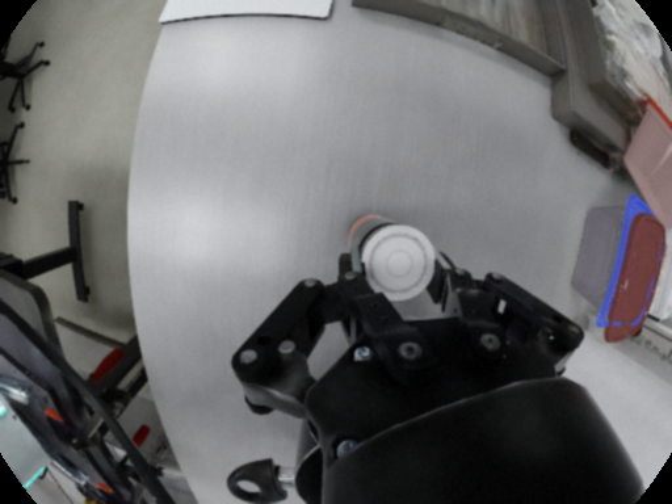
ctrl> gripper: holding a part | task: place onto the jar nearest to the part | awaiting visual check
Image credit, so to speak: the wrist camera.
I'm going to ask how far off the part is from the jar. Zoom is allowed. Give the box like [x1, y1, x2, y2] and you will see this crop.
[320, 190, 460, 330]
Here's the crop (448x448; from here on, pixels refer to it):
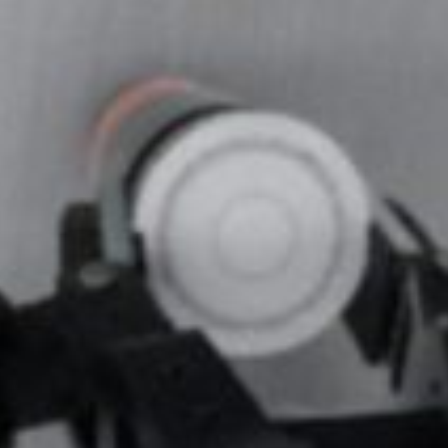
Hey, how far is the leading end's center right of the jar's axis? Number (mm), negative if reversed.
0
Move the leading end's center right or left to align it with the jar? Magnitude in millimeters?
0 mm
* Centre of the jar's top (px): [226, 212]
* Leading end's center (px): [240, 224]
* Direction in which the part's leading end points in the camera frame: [0.02, -0.14, 0.99]
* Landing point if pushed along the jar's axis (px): [227, 211]
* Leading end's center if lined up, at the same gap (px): [239, 225]
